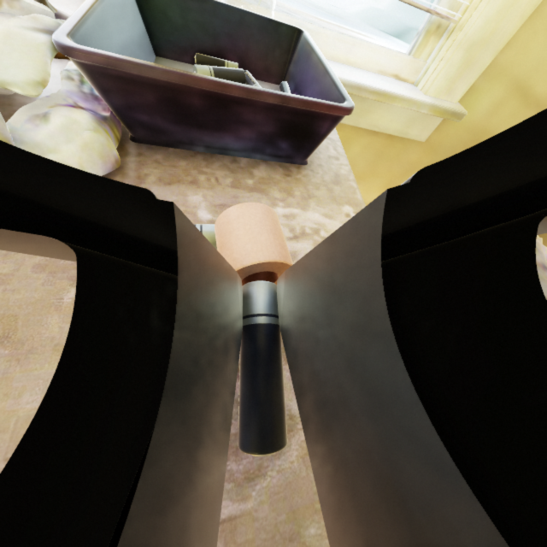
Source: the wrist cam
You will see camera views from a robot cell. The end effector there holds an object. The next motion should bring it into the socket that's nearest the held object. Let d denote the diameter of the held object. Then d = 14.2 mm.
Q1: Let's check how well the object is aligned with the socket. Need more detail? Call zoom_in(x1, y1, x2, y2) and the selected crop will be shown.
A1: zoom_in(140, 220, 360, 440)
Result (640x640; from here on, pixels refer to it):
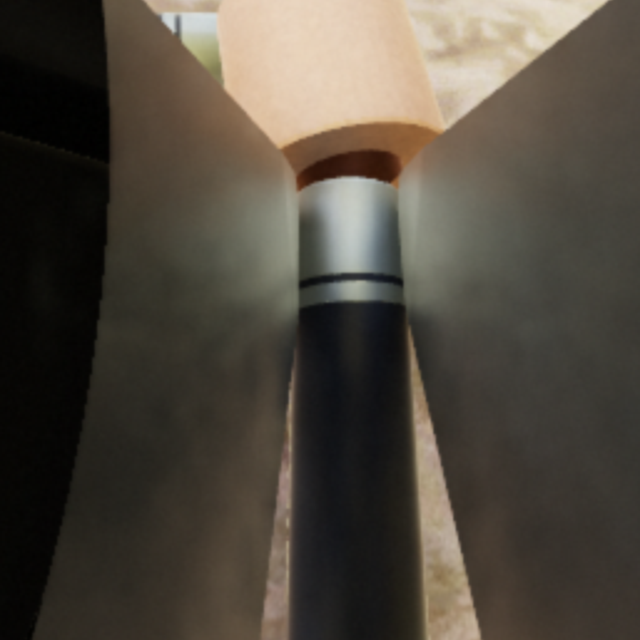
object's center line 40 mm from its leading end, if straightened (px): (426, 531)
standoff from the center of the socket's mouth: 2.4 mm
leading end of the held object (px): (348, 189)
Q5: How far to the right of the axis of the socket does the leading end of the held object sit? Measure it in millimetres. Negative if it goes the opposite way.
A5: -0.4
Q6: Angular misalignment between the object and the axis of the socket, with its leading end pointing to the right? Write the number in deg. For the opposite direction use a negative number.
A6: +10.6
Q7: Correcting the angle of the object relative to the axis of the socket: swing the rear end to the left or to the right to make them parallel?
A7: right
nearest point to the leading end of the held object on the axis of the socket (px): (352, 193)
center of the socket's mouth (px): (348, 177)
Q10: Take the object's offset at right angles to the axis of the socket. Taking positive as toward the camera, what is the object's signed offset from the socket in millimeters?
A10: +1.7 mm
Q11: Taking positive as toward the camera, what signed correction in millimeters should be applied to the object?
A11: -1.7 mm
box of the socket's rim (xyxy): [293, 149, 403, 201]
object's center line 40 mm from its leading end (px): (356, 542)
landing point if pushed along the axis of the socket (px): (344, 173)
